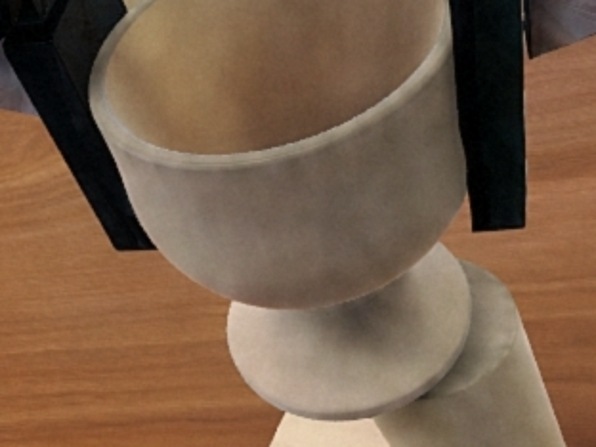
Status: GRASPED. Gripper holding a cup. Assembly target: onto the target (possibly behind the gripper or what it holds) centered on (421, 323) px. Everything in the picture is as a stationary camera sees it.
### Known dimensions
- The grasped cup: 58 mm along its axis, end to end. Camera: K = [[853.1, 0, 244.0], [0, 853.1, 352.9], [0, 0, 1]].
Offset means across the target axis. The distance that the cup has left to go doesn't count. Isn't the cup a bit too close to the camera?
No
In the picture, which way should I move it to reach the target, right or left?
right
